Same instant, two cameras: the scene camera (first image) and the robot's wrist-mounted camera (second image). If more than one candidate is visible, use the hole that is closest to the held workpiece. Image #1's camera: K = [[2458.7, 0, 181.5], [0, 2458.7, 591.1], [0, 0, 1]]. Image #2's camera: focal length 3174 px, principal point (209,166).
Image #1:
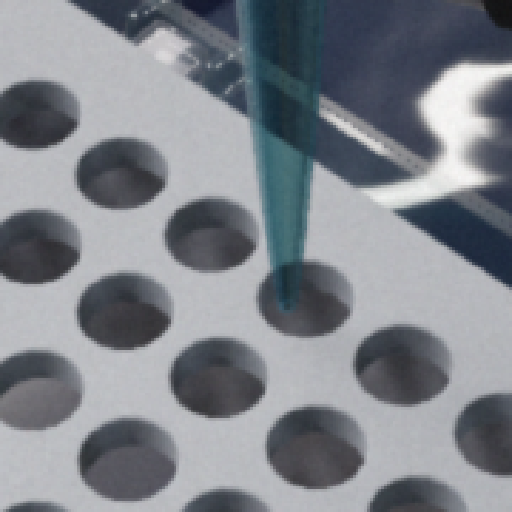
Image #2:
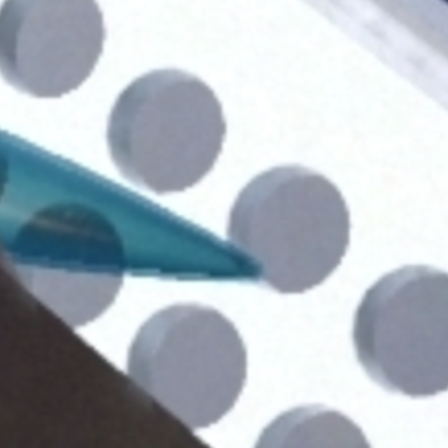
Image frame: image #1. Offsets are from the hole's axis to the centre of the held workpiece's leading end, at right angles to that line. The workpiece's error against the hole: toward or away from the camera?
Toward
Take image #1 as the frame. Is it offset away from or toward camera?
Toward
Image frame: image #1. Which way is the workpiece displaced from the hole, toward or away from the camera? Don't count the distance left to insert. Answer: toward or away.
toward
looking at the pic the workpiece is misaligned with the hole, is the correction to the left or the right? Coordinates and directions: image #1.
to the right
